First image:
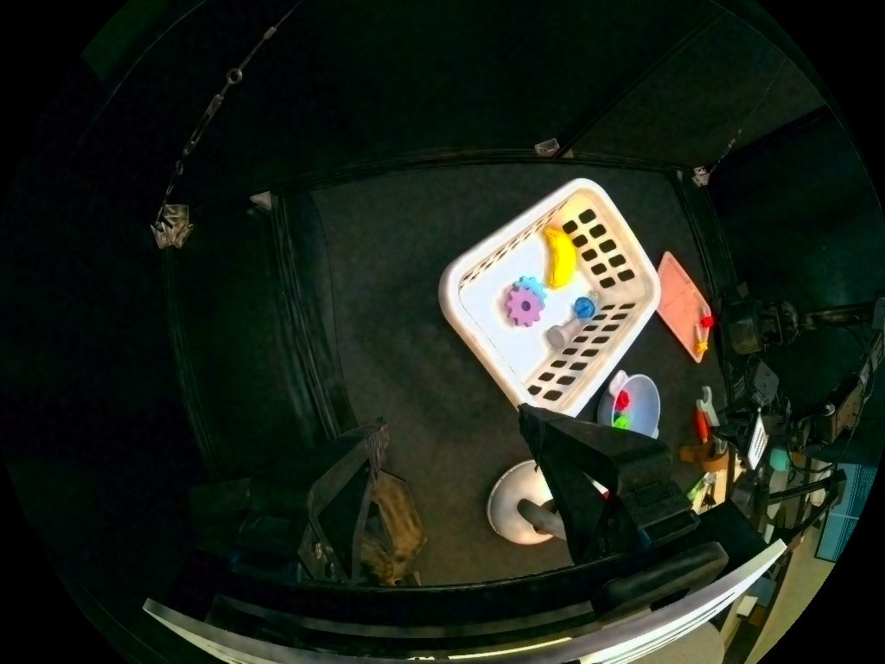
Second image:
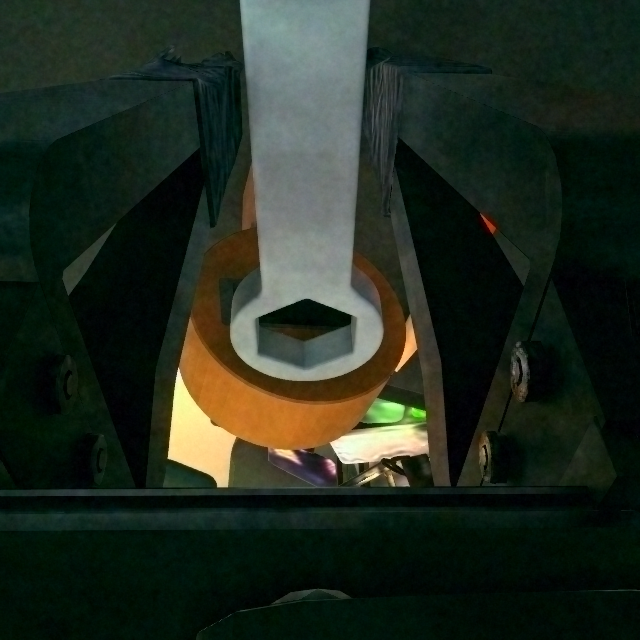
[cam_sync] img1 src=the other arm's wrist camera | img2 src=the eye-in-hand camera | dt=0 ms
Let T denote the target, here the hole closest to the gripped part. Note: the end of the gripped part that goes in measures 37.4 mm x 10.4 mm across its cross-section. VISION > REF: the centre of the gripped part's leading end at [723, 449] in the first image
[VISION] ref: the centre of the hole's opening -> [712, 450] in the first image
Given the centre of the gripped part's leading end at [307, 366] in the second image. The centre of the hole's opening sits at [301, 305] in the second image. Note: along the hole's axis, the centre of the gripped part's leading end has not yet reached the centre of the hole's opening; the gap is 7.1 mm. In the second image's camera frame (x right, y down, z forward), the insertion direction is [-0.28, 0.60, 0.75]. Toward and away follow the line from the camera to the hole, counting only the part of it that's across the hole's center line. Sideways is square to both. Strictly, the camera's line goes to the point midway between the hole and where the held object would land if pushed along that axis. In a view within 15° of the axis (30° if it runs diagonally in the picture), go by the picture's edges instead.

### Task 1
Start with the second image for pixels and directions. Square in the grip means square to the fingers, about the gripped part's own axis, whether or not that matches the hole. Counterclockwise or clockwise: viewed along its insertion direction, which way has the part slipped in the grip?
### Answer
It has slipped counterclockwise in the grip.
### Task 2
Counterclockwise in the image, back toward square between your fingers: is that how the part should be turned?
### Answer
No
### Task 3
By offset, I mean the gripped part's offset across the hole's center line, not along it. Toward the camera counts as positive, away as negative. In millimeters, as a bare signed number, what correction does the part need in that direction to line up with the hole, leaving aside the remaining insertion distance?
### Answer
-26.0
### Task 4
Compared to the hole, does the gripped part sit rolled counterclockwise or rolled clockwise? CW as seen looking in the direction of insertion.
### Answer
clockwise
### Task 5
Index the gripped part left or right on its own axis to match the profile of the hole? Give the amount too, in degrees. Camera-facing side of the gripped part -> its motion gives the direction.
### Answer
right, 7°
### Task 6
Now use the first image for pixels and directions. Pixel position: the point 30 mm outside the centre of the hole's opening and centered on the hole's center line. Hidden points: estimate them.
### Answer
[711, 438]
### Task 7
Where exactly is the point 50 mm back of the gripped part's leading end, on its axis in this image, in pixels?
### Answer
[717, 434]
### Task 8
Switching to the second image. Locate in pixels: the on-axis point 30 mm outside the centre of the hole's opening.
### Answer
[329, 237]
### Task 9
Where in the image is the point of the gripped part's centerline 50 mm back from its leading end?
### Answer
[305, 229]
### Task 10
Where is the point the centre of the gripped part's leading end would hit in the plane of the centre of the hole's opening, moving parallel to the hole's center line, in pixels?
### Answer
[301, 380]
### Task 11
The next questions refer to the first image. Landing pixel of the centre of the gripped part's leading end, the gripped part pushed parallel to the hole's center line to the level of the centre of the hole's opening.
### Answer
[723, 452]
